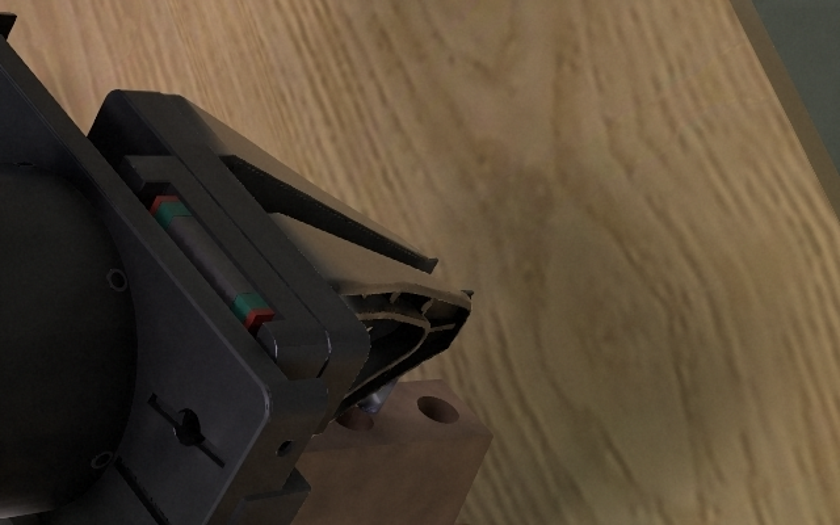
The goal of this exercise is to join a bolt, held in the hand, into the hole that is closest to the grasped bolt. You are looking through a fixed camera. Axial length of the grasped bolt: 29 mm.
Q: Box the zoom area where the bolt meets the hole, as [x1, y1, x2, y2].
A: [290, 340, 430, 480]
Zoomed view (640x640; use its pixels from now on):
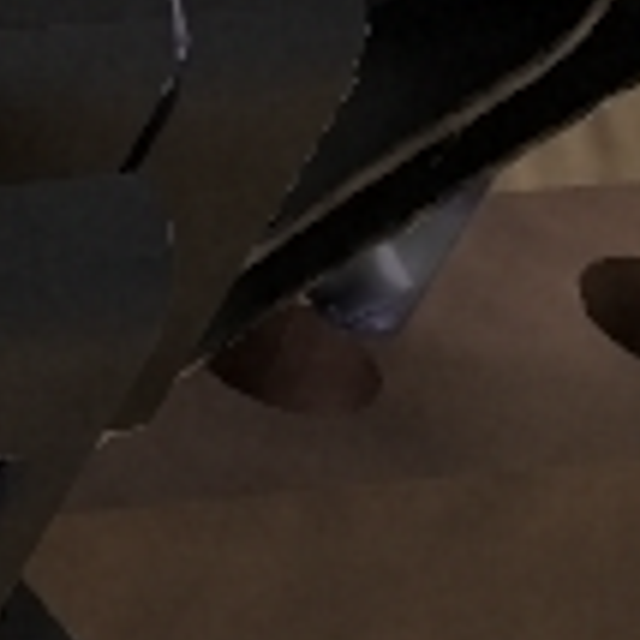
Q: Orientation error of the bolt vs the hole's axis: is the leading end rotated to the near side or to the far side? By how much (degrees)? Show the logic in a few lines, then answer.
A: Leading end at [349, 303]
10 mm back along its center line: [444, 147]
If it were straight, that would be at [423, 124]
The difference has a component of 11.2 px to the near side
At about 10.86 px/mm, that's 11.2 / 10.86 = 1.0 mm
Its tail end leans asin(1.0 / 10) = 6° that way, so its leading end points to the far side
=> Far side, 6°
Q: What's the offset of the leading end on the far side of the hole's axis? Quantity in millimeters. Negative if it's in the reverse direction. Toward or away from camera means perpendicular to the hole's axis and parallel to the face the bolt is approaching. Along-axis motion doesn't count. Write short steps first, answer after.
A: Leading end at [349, 303], hole at [281, 351]
Gap along the axis ≈ 2.3 mm
Pushed straight in, it lands at [332, 343]
Its miss has a component of 26.9 px to the far side
Scale that way ≈ 11.24 px/mm
Offset = 26.9 / 11.24 = 2.4 mm
=> 2.4
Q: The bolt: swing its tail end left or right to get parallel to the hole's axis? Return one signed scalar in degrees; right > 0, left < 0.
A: -7
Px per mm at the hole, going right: 22.2
